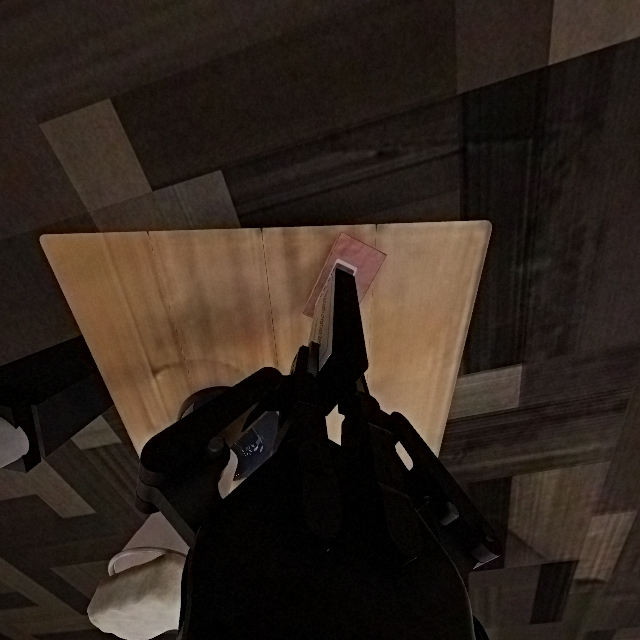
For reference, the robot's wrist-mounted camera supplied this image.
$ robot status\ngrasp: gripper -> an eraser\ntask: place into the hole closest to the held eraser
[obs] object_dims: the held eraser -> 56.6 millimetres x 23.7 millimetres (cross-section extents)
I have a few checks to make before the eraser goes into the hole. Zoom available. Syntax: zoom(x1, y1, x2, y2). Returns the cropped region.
zoom(250, 230, 440, 420)
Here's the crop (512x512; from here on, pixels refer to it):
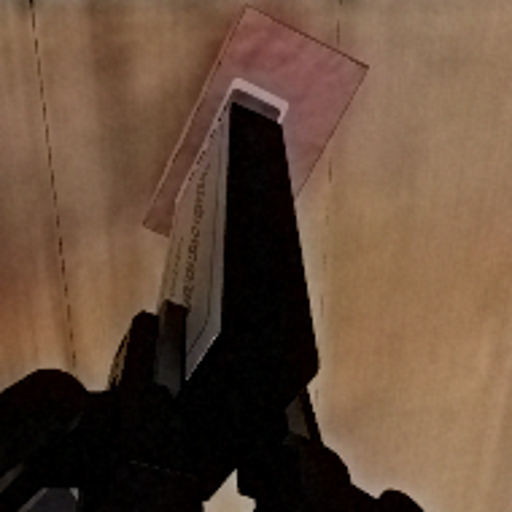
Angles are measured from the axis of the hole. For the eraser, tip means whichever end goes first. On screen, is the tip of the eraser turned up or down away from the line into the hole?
up
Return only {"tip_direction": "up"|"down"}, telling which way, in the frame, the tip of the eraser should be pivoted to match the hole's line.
{"tip_direction": "down"}
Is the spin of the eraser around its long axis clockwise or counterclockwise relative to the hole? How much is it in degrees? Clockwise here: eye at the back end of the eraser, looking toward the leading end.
0 deg
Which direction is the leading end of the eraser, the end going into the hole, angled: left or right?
right
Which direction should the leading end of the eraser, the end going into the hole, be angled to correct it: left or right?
left
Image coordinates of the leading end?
(225, 168)
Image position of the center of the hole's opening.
(230, 155)
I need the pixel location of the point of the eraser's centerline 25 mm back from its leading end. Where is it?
(224, 197)
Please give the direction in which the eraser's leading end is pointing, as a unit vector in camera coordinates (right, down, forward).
[0.08, -0.55, 0.83]
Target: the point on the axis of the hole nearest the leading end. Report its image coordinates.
(233, 168)
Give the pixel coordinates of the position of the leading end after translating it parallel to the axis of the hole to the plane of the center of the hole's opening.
(222, 156)
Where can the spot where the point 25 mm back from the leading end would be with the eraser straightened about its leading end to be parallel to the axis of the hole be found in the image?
(229, 183)
